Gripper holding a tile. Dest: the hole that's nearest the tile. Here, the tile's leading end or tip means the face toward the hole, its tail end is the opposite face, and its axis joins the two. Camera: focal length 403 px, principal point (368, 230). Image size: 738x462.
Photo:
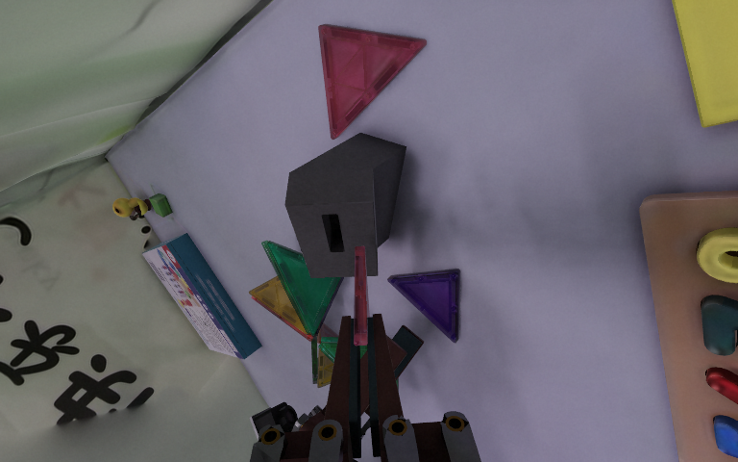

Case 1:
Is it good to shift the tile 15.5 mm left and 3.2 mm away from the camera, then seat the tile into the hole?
No. Tilt the tile's tail end 3.8° left and 21.6° towards the camera, pivoting on its leading end. Then make that move, and slide it straight in.
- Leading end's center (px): (359, 246)
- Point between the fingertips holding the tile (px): (363, 336)
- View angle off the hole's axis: 56.1°
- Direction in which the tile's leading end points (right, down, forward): [-0.05, -0.97, 0.22]
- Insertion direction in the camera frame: [-0.01, -0.82, 0.57]
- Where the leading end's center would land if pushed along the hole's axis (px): (359, 232)
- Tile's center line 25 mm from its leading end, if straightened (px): (359, 285)
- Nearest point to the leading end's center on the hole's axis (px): (333, 248)
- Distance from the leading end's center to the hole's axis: 15.8 mm
